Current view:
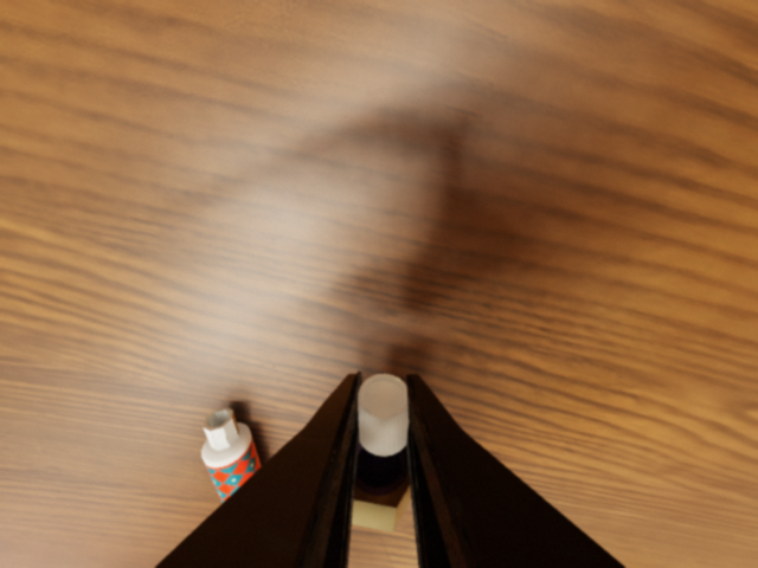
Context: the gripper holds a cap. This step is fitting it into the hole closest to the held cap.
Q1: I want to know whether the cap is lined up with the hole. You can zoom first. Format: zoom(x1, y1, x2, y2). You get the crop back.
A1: zoom(310, 390, 470, 550)
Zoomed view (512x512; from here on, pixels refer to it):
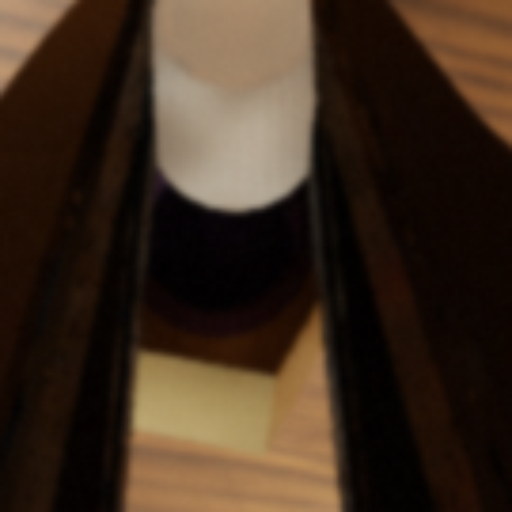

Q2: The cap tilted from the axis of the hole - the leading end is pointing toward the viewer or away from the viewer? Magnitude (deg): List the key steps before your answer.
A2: Leading end at (234, 120)
10 mm back along its center line: (235, 60)
If it were straight, that would be at (236, 69)
The difference has a component of 8.3 px away from the viewer
At about 10.07 px/mm, that's 8.3 / 10.07 = 0.8 mm
Its back end leans asin(0.8 / 10) = 5° that way, so its leading end points toward the viewer
Answer: toward, 5°

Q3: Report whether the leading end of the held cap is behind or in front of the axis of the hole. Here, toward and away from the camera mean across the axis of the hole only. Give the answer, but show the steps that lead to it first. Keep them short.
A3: Leading end at (234, 120), hole at (217, 210)
Gap along the axis ≈ 16.3 mm
Pushed straight in, it lands at (231, 191)
Its miss has a component of 19.7 px away from the viewer
Scale that way ≈ 9.76 px/mm
Offset = 19.7 / 9.76 = 2.0 mm
Answer: behind

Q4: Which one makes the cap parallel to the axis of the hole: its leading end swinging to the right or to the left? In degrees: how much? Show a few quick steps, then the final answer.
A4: Leading end at (234, 120)
10 mm back along its center line: (235, 60)
If it were straight, that would be at (236, 69)
The difference has a component of 1.3 px to the left
At about 10.34 px/mm, that's 1.3 / 10.34 = 0.1 mm
Its back end leans asin(0.1 / 10) = 1° that way, so its leading end points to the right
Answer: left, 1°

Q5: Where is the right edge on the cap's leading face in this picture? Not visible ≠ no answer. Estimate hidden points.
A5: (321, 124)

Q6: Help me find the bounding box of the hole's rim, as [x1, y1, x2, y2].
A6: [134, 126, 299, 309]

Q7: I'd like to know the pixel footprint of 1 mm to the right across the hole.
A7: 8.9

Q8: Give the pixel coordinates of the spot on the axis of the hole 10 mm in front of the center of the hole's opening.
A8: (217, 169)

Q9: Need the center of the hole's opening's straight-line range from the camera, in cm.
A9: 11.2 cm
